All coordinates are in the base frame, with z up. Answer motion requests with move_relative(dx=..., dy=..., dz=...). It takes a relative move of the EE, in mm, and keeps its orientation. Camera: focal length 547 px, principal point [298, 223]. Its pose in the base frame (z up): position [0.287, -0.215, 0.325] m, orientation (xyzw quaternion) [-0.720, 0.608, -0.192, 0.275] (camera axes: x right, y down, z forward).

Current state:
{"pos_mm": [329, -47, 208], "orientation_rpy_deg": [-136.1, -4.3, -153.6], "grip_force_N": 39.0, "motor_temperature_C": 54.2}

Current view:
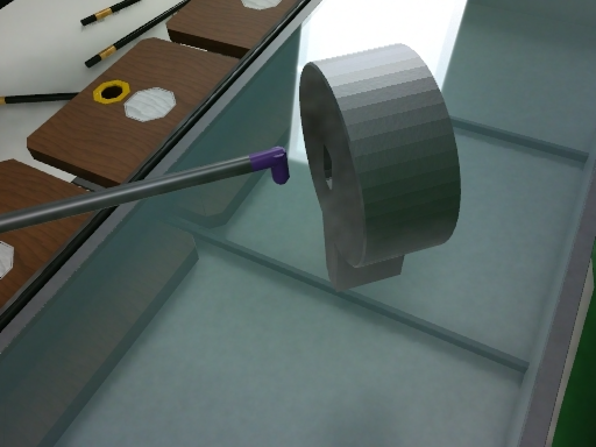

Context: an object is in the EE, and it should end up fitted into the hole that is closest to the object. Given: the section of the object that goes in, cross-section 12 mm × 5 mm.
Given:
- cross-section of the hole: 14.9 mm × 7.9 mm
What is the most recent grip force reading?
39.0 N
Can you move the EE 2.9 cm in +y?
move_relative(dx=0, dy=29, dz=0)
